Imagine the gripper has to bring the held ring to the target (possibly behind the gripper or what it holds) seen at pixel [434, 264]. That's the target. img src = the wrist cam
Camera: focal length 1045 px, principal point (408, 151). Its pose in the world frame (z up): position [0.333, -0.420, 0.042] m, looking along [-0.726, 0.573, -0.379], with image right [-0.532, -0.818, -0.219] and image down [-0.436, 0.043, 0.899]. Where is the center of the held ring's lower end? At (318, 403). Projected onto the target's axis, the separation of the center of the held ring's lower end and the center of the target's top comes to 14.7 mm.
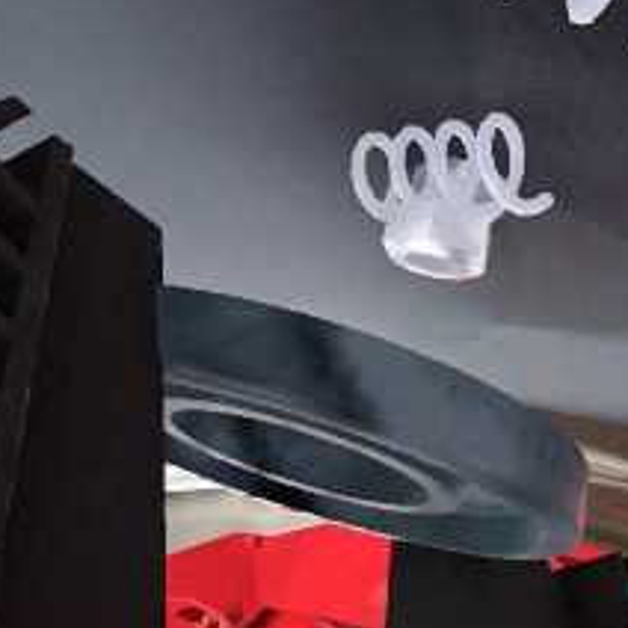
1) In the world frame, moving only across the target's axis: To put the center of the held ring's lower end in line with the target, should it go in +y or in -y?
-y

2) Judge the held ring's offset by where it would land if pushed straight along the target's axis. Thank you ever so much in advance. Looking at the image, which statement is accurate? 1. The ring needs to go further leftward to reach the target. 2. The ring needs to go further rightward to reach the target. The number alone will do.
2

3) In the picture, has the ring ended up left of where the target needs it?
Yes

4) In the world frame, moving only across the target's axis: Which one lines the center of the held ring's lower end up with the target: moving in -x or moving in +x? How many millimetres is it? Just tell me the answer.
-x, 4.7 mm

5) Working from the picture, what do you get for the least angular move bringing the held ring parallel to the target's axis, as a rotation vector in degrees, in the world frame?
[0, -6, 0]

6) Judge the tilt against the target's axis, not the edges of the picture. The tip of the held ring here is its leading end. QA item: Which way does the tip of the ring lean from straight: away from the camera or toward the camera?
The tip leans 5° away from the camera.

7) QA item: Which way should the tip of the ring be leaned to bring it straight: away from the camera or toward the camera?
The tip should be leaned 5° toward the camera.

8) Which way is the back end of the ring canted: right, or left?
It's canted left.
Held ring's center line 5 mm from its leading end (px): (299, 460)
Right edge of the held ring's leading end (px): (582, 484)
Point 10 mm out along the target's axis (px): (410, 371)
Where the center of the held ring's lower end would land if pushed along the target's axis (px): (358, 244)
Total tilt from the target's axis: 6 deg
